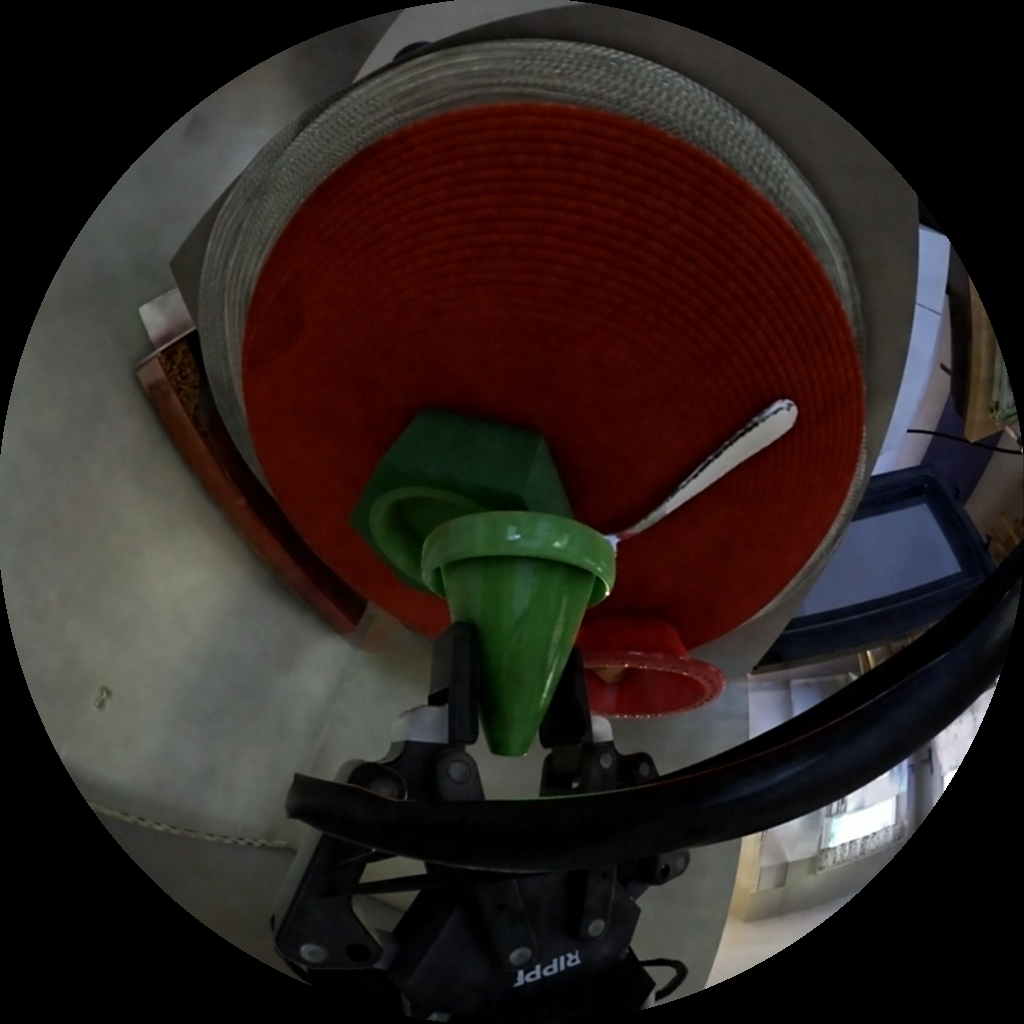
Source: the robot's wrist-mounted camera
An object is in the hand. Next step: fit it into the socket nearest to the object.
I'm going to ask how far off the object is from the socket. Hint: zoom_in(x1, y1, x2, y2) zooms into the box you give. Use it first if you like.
zoom_in(340, 370, 860, 890)
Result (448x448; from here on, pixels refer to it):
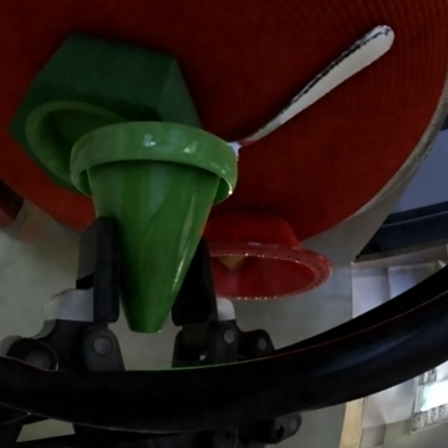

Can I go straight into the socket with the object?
Not yet. Swing the object's tail end 13° to the left and 9° nearer to the camera, pivoting on its leading end. Move the object 27.8 mm to the left and 31.4 mm further from the camera. Then guide it straight in.

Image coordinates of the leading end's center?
(154, 162)

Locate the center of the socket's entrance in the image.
(93, 158)

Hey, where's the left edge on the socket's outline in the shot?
(33, 134)

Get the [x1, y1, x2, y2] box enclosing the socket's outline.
[33, 109, 159, 195]

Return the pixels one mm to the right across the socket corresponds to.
1.9

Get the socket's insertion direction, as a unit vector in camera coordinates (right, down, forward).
[0.24, -0.70, 0.67]

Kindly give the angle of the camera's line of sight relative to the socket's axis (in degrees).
58

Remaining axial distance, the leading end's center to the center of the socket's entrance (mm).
10.9 mm

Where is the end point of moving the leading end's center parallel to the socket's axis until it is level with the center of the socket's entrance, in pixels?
(159, 143)

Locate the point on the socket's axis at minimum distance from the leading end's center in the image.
(86, 174)

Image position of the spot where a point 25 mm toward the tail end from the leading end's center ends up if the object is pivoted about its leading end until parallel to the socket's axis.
(139, 213)
